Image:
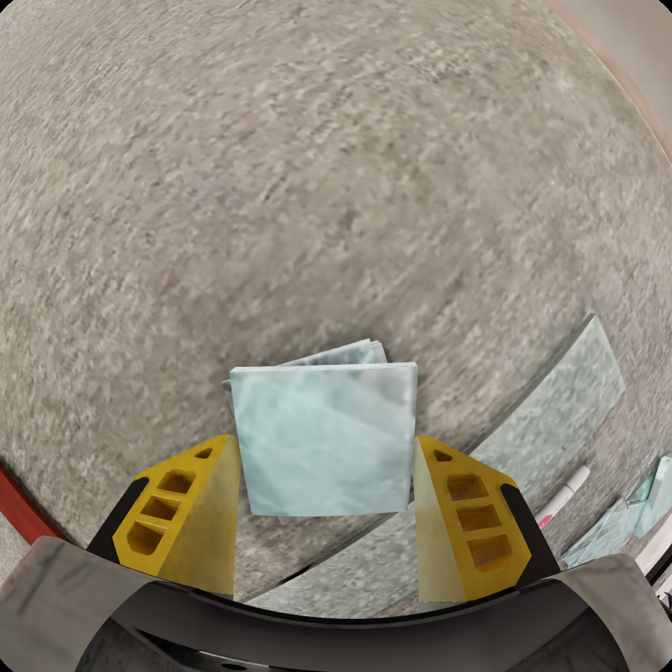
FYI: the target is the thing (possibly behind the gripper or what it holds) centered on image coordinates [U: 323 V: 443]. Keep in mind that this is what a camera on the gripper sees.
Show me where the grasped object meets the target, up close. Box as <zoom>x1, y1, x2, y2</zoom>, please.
<zoom>140, 230, 490, 580</zoom>
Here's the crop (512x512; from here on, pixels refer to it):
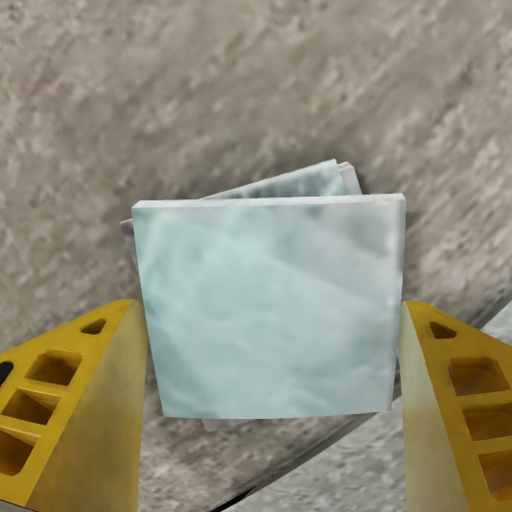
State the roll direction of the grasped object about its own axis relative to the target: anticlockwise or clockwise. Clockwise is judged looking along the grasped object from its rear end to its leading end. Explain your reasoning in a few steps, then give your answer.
Across its leading end, its midline runs from [151, 313] to [396, 314]
Matched to the target, that would run from [159, 338] to [393, 286]
So it's rolled about 15° clockwise
So: Clockwise
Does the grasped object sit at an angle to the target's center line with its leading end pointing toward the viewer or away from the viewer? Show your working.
Leading end at [270, 317]
10 mm back along its center line: [267, 338]
If it were straight, that would be at [271, 334]
The difference has a component of 3.4 px away from the viewer
At about 3.58 px/mm, that's 3.4 / 3.58 = 0.9 mm
Its rear end leans asin(0.9 / 10) = 5° that way, so its leading end points toward the viewer
So: Toward
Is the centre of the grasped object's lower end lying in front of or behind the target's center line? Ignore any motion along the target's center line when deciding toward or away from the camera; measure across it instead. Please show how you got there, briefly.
Leading end at [270, 317], target at [268, 311]
Gap along the axis ≈ 11.7 mm
Pushed straight on, it lands at [270, 300]
Its miss has a component of 11.7 px toward the viewer
Scale that way ≈ 3.15 px/mm
Offset = 11.7 / 3.15 = 3.7 mm
So: In front
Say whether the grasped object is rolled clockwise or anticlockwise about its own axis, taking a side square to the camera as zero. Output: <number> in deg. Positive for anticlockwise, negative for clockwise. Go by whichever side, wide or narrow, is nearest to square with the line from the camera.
11
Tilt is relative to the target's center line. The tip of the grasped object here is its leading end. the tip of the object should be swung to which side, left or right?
left
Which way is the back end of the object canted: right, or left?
It's canted left.
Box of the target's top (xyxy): [117, 154, 403, 432]
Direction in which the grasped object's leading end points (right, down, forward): [0.05, -0.20, 0.98]
